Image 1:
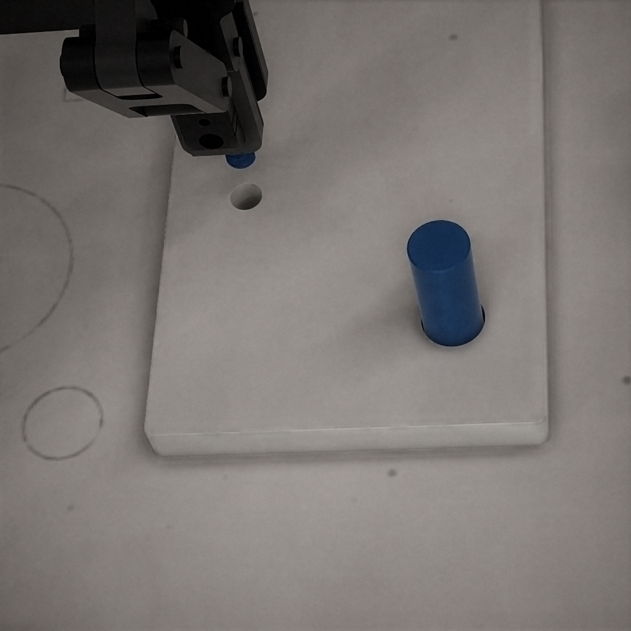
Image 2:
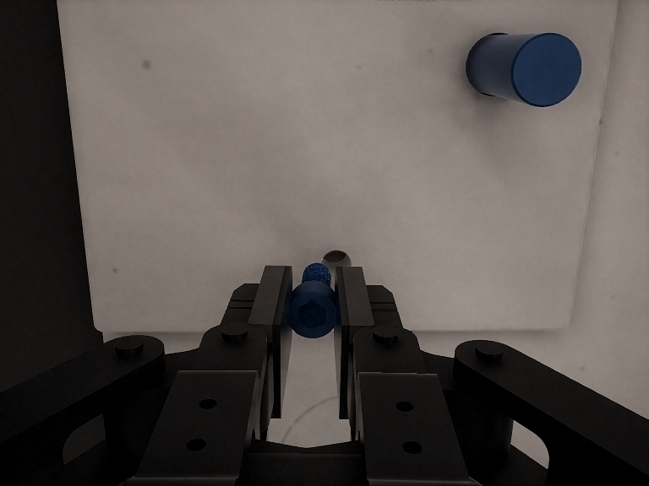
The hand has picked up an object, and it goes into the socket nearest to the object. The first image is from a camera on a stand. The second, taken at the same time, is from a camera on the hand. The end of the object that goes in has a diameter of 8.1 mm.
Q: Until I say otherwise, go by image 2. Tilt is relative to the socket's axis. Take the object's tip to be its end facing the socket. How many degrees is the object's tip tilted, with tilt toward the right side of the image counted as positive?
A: 4°

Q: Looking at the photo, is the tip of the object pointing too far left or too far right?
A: It's pointing too far right.

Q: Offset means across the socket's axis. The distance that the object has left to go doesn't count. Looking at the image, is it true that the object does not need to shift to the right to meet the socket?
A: No

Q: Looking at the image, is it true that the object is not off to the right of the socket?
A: Yes

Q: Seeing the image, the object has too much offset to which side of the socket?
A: The left

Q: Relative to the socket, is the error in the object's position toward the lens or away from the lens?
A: Toward the lens

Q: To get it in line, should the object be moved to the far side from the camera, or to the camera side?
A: To the far side from the camera, 1 mm.
